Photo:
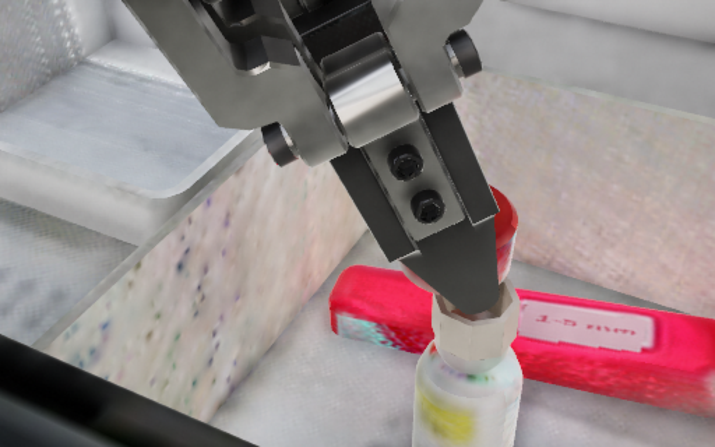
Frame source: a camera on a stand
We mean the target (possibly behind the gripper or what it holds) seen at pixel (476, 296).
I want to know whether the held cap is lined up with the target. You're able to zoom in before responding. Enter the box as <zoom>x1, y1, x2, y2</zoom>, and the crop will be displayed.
<zoom>300, 130, 540, 370</zoom>
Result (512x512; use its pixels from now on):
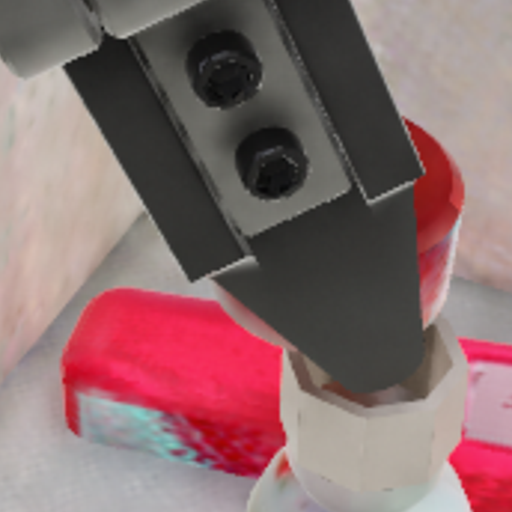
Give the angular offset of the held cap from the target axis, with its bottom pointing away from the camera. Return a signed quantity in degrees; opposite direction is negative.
4
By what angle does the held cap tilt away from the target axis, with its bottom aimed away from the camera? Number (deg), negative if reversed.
4
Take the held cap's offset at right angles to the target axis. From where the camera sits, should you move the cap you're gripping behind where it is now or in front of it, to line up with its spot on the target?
In front
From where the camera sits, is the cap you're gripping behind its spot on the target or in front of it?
Behind
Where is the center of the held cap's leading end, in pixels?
[327, 273]
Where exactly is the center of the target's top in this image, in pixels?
[374, 354]
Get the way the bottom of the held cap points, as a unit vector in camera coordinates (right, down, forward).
[0.00, 0.74, 0.68]
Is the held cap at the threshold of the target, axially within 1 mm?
No
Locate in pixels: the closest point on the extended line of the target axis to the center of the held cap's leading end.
[379, 298]
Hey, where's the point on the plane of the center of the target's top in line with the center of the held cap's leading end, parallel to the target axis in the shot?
[323, 330]
